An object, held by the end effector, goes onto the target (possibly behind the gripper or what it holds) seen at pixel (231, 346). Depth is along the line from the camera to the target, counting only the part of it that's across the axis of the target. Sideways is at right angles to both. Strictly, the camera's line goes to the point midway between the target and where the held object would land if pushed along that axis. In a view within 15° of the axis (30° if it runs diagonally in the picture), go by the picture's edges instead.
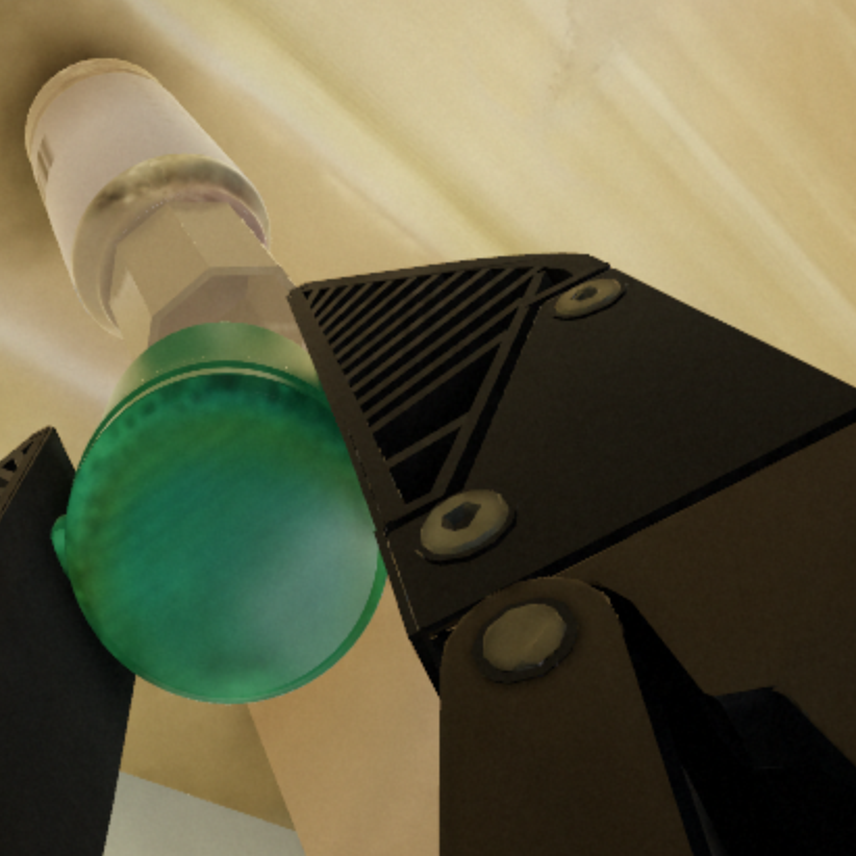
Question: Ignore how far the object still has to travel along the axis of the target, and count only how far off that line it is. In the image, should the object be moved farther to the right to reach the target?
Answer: Yes
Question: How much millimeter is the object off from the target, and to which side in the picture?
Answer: 7.4 mm to the left
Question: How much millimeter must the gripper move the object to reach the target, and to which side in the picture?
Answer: 7.4 mm to the right
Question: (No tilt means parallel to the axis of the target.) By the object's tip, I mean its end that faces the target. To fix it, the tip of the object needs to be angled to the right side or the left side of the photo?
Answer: It needs to be angled to the left side.
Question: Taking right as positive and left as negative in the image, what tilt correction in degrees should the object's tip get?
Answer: -8°
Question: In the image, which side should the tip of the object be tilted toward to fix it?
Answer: Left
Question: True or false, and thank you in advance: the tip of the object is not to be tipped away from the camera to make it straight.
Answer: True
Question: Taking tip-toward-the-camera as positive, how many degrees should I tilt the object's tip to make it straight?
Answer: 25 degrees
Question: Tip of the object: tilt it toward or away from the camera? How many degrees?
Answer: Toward, 25°
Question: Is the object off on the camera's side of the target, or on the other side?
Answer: the other side
